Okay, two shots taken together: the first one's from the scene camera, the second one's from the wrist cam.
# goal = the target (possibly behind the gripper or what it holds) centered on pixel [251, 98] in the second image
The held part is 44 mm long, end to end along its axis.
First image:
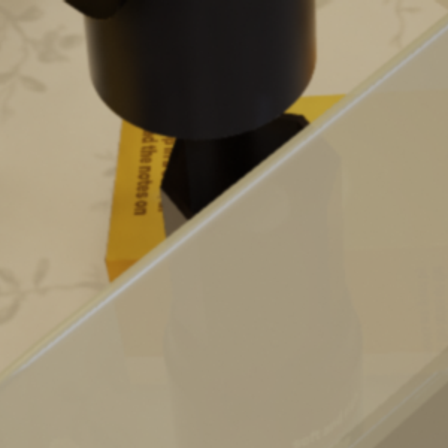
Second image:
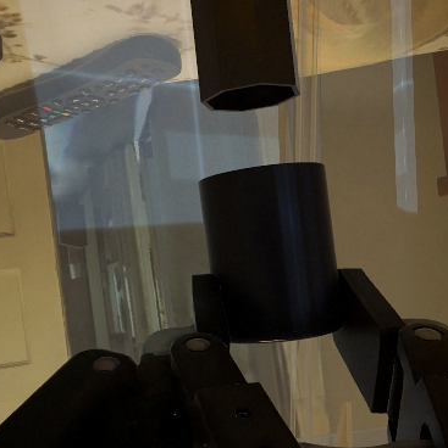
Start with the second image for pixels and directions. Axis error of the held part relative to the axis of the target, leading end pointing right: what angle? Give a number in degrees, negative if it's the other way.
-1

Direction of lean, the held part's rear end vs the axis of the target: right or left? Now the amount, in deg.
Right, 1 degree

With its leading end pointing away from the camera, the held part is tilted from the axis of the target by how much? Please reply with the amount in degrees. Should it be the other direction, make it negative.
-1

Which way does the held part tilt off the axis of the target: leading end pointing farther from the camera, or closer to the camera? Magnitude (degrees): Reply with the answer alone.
Closer, 1 degree

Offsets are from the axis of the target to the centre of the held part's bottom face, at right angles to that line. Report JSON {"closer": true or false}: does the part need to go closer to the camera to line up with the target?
{"closer": false}

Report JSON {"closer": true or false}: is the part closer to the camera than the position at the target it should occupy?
{"closer": true}

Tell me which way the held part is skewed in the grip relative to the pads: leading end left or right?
Left

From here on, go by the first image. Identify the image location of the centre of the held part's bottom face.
(202, 57)

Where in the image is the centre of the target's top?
(249, 171)

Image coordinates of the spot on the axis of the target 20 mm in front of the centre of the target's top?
(243, 83)

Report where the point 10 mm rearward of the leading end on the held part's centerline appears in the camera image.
(199, 8)

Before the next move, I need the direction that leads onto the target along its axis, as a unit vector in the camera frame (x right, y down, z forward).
[0.07, 0.61, 0.79]

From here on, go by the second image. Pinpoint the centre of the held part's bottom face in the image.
(260, 174)

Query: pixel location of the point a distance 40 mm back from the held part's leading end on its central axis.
(278, 320)

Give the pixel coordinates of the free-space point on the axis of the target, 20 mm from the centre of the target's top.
(258, 167)

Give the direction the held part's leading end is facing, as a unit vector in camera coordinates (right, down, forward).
[-0.12, -0.99, 0.03]

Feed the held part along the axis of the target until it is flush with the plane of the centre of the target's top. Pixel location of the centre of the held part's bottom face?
(251, 92)

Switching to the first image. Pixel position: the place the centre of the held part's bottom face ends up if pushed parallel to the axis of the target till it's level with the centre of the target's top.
(211, 159)
